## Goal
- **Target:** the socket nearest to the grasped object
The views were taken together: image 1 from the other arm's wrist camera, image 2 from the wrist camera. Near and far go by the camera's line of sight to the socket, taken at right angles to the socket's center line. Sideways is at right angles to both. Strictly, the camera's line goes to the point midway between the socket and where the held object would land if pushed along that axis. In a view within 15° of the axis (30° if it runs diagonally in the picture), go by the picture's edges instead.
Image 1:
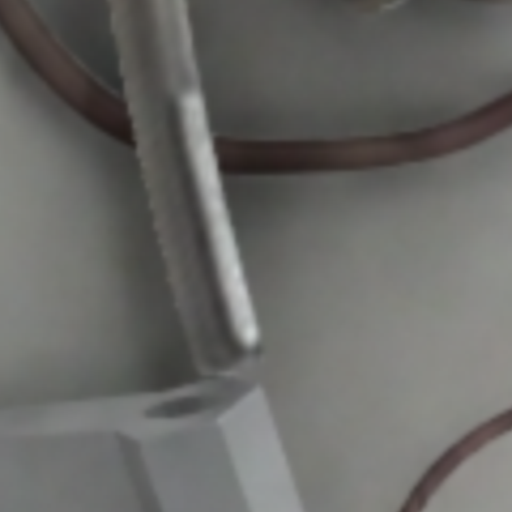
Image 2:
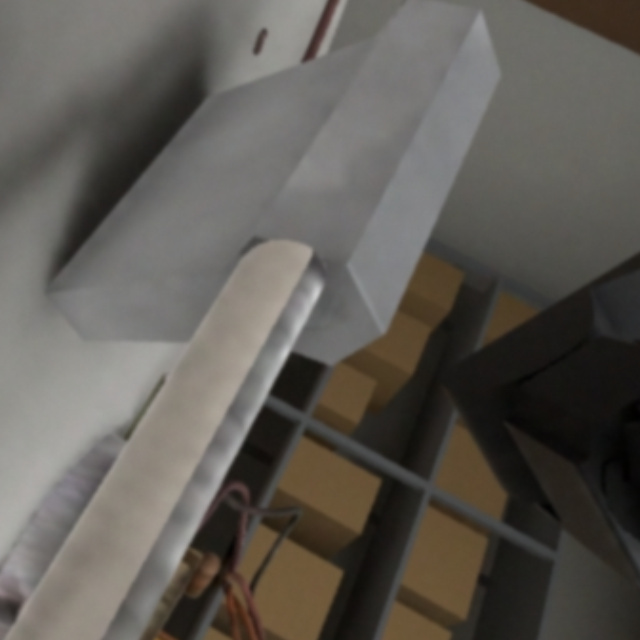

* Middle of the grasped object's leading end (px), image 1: (232, 375)
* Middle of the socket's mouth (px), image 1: (183, 406)
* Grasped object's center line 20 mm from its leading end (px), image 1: (189, 215)
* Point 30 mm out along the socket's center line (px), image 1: (113, 157)
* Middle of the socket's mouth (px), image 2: (295, 305)
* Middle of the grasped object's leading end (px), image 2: (286, 256)
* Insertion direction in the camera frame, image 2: [0.45, -0.72, 0.53]
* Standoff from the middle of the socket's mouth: 0.7 mm
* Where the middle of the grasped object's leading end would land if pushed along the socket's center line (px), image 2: (289, 251)
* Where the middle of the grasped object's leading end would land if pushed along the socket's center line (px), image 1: (234, 380)
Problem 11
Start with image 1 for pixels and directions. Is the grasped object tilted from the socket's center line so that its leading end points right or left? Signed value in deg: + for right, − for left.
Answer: -1
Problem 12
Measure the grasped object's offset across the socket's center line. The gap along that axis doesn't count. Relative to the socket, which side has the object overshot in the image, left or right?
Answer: Right
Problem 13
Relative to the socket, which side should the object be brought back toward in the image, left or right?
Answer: Left
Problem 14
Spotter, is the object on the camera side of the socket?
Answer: No
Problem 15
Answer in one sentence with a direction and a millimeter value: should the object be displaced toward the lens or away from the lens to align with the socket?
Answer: It should be displaced 3.8 mm toward the lens.
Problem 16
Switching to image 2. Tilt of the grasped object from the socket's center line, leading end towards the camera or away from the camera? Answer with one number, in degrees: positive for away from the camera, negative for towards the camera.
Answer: 1
